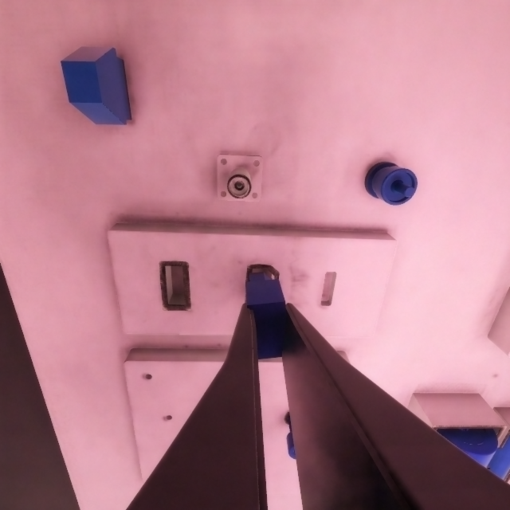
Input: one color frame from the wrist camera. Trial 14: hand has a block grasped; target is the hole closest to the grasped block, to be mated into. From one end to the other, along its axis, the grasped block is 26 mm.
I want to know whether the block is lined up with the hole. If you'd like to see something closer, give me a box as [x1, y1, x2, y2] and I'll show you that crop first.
[220, 220, 360, 360]
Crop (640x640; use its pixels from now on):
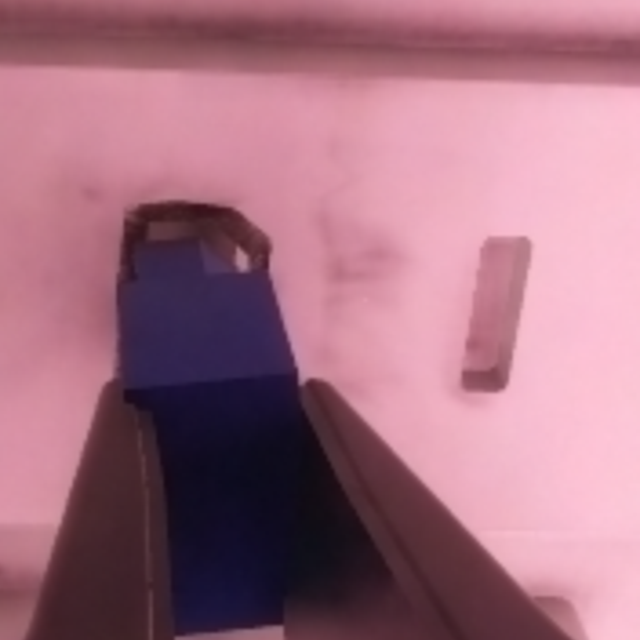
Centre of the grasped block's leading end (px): (191,328)
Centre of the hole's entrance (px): (194,309)
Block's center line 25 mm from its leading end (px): (219,498)
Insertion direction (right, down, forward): [-0.04, -0.41, 0.91]
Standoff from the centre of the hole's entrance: 8.5 mm
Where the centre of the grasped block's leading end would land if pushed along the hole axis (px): (185,280)
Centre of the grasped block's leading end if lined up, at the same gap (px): (200,359)
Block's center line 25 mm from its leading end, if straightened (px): (212,511)
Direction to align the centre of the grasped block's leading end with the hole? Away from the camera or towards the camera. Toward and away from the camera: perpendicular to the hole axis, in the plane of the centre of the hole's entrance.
Away
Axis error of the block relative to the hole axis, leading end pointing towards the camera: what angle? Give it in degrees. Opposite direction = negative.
-2.3
